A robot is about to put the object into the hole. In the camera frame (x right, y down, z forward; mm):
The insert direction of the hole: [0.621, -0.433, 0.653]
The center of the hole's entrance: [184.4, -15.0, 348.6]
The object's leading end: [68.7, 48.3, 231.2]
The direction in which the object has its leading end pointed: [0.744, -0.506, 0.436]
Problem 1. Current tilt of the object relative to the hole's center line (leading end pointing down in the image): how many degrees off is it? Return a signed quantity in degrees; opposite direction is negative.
-10

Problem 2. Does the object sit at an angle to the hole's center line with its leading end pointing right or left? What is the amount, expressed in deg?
right, 11 degrees

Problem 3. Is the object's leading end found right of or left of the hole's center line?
left

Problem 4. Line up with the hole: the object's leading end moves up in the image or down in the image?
down
